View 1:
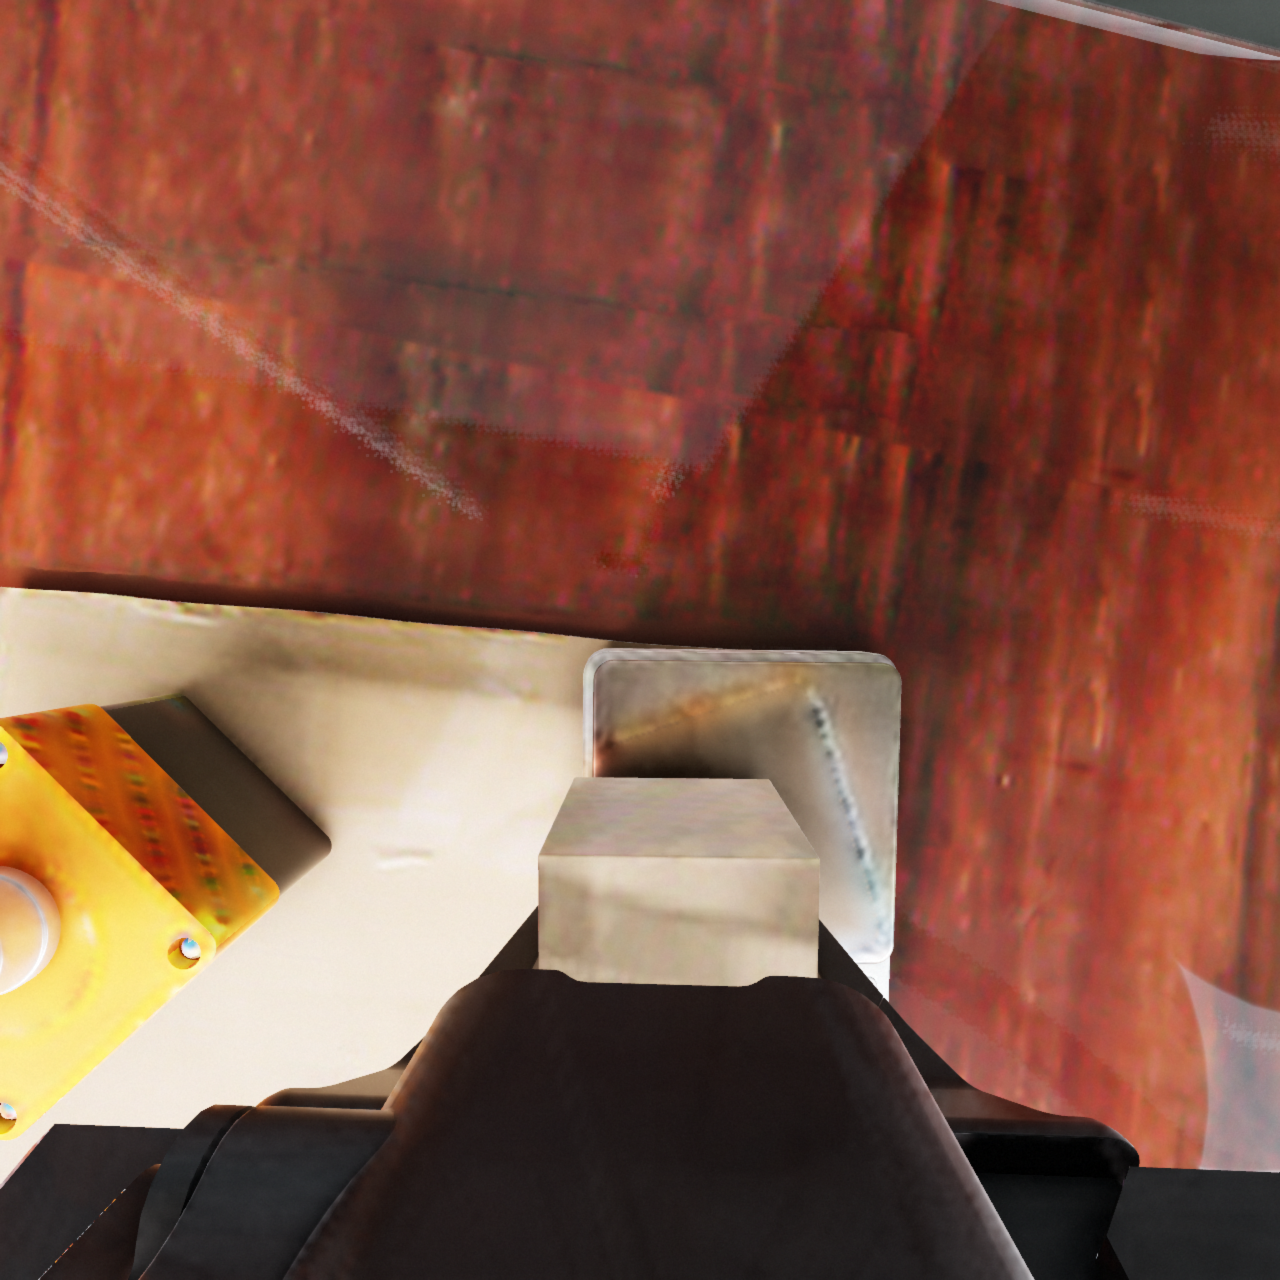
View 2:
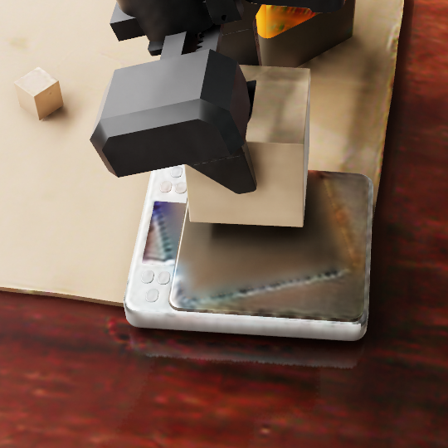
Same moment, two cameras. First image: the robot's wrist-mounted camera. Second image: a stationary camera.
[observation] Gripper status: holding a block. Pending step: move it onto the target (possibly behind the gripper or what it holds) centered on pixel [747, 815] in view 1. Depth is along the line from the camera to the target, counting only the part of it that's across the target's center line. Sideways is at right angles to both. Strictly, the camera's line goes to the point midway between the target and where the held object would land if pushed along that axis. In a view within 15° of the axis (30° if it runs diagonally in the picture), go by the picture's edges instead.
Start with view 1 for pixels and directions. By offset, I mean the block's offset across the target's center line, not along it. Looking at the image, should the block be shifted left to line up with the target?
No
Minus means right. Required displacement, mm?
-29 mm
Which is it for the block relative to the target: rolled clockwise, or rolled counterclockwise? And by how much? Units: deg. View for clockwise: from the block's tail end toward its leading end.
Counterclockwise, 1°
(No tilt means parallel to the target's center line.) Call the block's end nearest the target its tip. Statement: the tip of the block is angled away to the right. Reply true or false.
true
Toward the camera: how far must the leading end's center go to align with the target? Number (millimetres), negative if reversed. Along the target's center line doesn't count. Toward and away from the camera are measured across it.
2
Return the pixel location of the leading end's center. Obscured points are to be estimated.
(670,873)
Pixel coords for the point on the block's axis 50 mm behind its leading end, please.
(675,967)
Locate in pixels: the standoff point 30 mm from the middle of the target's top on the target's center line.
(770,849)
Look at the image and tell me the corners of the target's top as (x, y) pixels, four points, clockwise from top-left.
(592,659), (904,662), (895,966), (589,970)
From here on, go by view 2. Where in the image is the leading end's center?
(251,185)
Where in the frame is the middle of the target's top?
(274,235)
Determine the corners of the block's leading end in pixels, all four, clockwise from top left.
(203,145), (309,151), (303,227), (189,222)
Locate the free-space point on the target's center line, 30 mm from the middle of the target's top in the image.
(274,199)
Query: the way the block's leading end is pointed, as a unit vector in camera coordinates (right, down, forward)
[-0.07, 0.69, 0.72]
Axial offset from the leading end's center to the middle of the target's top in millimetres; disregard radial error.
10 mm
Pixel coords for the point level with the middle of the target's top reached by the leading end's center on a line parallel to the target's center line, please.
(252,197)
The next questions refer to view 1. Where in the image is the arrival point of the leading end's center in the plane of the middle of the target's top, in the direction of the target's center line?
(667,860)
